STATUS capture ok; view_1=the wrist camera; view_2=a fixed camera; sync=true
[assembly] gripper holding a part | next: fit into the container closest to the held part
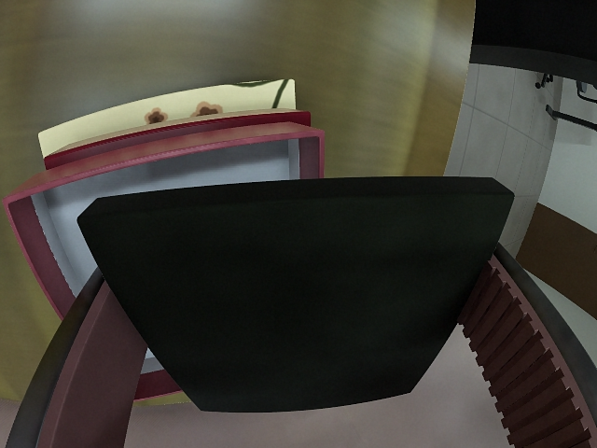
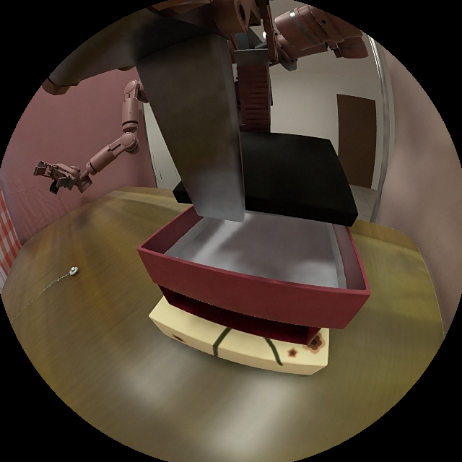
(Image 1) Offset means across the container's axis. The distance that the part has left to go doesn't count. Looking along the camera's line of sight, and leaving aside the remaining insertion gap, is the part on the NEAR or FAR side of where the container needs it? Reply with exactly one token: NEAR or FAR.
FAR
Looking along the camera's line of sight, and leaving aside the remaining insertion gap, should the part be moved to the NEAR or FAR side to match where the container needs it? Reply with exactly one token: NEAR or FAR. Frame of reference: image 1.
NEAR
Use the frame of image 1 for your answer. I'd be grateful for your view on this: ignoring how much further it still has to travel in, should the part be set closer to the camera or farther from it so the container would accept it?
closer
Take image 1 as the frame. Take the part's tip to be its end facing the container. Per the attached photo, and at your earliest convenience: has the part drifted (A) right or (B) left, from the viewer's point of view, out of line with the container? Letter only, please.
A
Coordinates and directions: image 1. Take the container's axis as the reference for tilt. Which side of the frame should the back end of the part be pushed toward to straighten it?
Right
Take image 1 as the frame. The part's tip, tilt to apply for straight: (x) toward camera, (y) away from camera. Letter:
y
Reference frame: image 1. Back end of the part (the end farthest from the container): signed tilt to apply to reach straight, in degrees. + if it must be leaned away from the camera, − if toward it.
-2°
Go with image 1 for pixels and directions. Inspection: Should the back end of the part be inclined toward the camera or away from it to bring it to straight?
The back end should be inclined 2° toward the camera.
